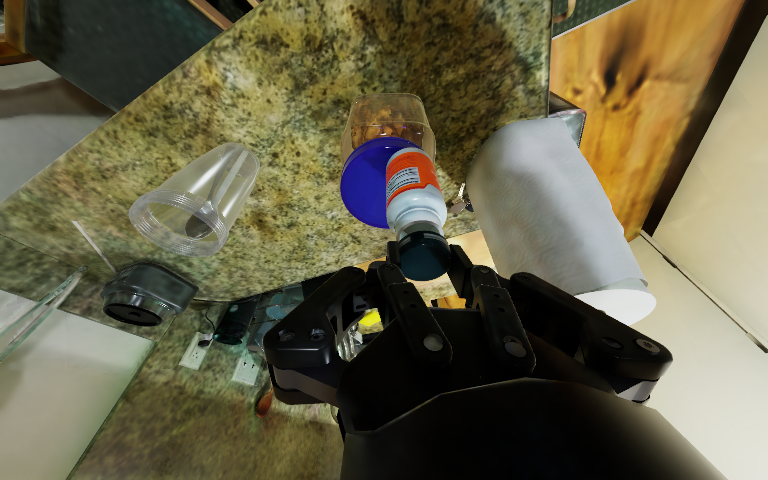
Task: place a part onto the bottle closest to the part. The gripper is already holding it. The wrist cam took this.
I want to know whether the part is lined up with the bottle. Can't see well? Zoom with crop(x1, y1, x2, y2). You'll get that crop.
crop(370, 190, 470, 290)
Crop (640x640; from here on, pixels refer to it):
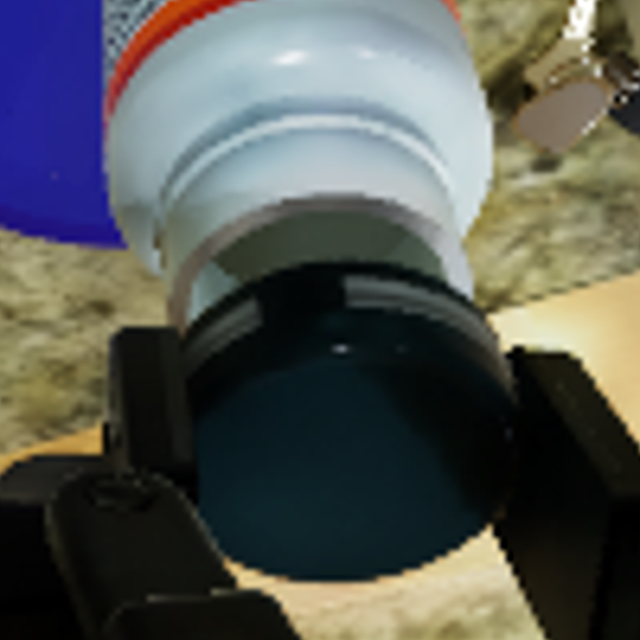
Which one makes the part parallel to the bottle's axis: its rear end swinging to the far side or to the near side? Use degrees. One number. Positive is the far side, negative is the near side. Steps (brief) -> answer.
If it were straight, the part would be seen about 49° from end-on
It's seen about 45° from end-on
Its rear end leans 49 - 45 = 4° to the near side, so its leading end points to the far side
Answer: 4
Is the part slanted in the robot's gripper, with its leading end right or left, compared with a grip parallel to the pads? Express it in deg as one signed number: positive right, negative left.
0
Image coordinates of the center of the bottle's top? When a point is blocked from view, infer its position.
(318, 307)
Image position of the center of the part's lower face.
(332, 387)
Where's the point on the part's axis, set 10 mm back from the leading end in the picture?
(341, 451)
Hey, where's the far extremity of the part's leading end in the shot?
(348, 499)
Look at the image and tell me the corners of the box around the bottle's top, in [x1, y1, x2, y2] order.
[166, 192, 473, 407]
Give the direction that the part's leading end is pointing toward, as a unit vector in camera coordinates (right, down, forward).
[0.01, -0.66, 0.75]
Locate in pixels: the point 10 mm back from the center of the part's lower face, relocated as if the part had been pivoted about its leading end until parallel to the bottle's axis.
(342, 456)
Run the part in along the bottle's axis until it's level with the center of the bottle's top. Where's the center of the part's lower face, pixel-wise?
(320, 310)
